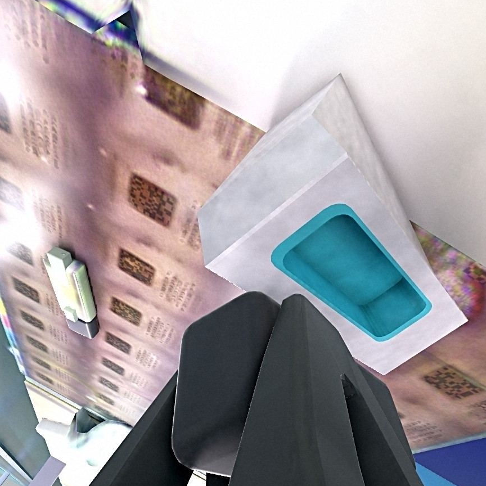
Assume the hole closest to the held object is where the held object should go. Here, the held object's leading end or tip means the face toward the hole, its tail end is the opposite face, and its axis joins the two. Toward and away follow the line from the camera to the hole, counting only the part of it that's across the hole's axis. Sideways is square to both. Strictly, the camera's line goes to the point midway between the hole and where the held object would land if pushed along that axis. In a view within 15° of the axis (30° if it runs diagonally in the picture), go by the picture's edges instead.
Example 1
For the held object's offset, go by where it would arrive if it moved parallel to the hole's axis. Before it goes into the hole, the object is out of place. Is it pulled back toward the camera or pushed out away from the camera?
Pulled back

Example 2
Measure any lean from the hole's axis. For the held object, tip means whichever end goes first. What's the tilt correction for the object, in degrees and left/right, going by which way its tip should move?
9° left

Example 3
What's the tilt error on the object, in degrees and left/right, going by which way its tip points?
9° right

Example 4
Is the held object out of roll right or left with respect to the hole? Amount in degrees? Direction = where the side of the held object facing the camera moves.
2 degrees right

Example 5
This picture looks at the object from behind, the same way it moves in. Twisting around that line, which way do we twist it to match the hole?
Counterclockwise.

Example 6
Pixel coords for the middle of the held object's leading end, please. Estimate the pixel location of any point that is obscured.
(301, 356)

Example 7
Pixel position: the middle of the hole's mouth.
(365, 287)

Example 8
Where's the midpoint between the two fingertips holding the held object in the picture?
(265, 336)

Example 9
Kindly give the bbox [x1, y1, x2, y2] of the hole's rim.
[275, 207, 429, 340]

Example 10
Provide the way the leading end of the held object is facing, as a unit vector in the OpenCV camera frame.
[-0.14, -0.63, 0.76]

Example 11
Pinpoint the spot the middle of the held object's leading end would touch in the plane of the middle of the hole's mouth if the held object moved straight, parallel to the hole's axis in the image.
(283, 303)
